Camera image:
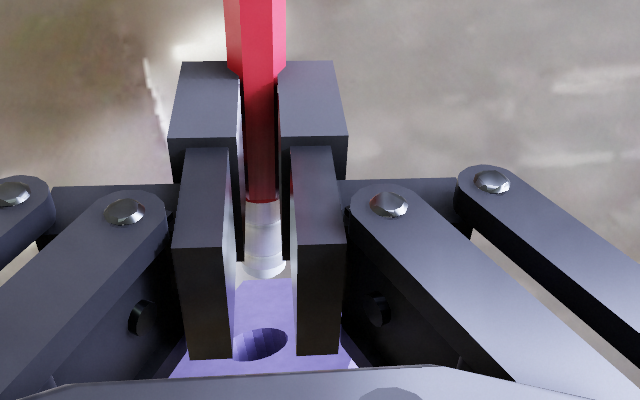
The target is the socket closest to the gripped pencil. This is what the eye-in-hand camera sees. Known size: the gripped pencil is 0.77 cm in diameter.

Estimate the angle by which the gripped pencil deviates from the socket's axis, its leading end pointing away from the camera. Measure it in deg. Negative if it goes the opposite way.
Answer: 24
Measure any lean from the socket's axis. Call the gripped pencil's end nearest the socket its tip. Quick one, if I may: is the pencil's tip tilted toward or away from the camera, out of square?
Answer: Away
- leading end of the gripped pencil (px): (264, 267)
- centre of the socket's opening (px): (255, 343)
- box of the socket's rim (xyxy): [223, 327, 287, 361]
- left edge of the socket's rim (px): (223, 351)
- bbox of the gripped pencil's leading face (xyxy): [241, 252, 286, 283]
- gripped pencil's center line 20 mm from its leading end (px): (260, 159)
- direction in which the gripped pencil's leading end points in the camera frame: [-0.03, 0.79, 0.61]
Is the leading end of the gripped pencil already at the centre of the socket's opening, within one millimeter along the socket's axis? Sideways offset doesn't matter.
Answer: no
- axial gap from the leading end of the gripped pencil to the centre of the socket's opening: 12.4 mm
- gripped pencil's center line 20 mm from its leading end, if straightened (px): (238, 139)
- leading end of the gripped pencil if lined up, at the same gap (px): (240, 271)
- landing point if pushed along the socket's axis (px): (278, 339)
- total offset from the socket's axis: 3.6 mm
